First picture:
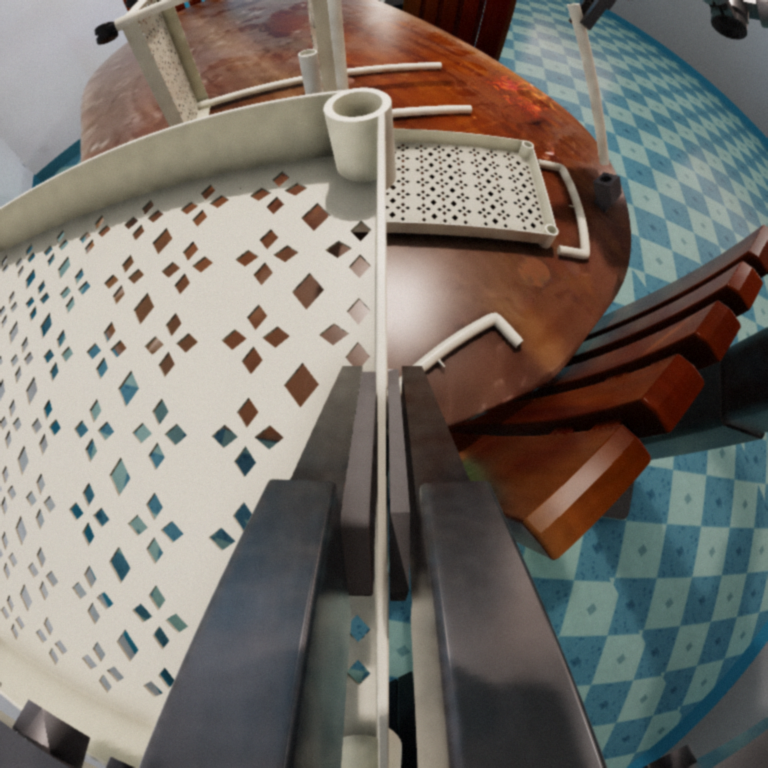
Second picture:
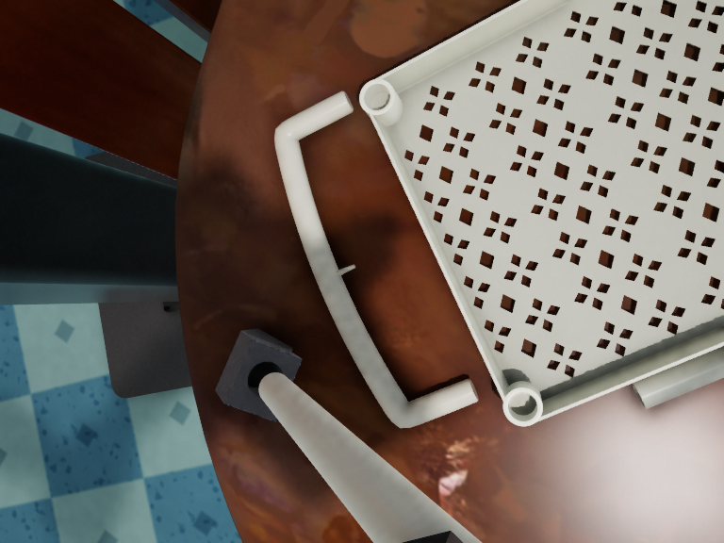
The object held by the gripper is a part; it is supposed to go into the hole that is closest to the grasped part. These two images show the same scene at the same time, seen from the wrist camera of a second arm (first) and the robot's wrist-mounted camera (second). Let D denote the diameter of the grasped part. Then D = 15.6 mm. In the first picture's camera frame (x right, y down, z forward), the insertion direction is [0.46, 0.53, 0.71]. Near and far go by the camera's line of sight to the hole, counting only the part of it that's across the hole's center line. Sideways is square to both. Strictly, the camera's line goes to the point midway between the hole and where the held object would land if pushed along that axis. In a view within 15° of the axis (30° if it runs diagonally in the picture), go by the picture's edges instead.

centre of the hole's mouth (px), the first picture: [605, 178]
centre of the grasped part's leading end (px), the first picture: [604, 162]
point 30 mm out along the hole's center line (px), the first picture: [603, 162]
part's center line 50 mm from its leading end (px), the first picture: [600, 134]
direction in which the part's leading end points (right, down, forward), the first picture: [0.44, 0.46, 0.77]
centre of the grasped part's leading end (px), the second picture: [274, 388]
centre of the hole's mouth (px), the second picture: [265, 379]
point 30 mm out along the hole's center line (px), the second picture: [279, 392]
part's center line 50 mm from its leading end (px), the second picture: [294, 408]
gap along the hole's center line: 30 mm
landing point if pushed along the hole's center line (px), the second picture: [261, 375]
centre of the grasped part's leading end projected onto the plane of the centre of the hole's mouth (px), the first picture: [607, 179]
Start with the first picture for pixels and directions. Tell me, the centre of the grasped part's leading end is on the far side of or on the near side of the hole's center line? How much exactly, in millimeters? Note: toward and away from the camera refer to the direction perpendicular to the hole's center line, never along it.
near side, 3 mm
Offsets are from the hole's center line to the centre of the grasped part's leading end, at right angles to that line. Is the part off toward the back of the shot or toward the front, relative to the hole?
Toward the front
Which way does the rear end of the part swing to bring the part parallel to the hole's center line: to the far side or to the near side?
far side
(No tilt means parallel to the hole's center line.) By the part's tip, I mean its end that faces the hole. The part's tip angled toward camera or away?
away
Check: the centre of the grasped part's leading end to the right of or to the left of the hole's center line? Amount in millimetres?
right, 2 mm
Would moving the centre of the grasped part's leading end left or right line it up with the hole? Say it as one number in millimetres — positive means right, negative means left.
-2
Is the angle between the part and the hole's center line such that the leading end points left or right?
left
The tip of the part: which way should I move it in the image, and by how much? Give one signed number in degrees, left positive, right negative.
-4°
